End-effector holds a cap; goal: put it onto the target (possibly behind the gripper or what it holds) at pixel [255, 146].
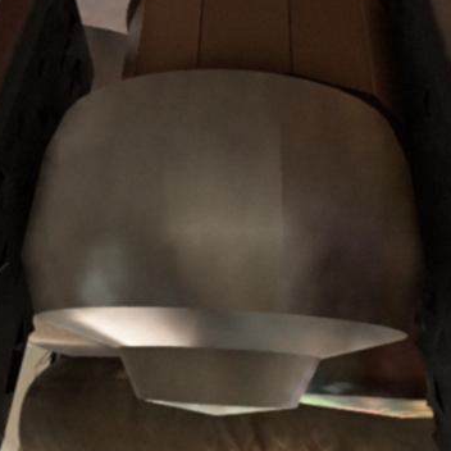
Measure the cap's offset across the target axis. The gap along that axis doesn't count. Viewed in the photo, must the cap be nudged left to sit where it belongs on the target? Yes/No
No

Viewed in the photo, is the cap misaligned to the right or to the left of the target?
Left

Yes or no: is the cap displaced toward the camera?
Yes
